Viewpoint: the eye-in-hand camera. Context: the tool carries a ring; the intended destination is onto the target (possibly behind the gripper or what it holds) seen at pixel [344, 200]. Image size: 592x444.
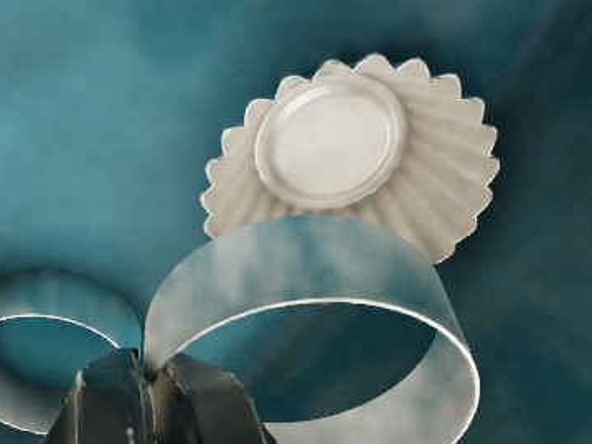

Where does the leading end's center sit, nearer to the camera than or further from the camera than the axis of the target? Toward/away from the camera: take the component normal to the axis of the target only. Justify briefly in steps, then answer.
Leading end at (290, 335), target at (344, 200)
Gap along the axis ≈ 31.4 mm
Pushed straight on, it lands at (274, 221)
Its miss has a component of 3.8 px further from the camera
Scale that way ≈ 4.29 px/mm
Offset = 3.8 / 4.29 = 0.9 mm
So: further
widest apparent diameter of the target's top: 308 px
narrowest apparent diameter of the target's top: 238 px
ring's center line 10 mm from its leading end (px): (297, 382)
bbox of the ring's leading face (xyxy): [145, 213, 445, 424]
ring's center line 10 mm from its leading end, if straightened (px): (296, 382)
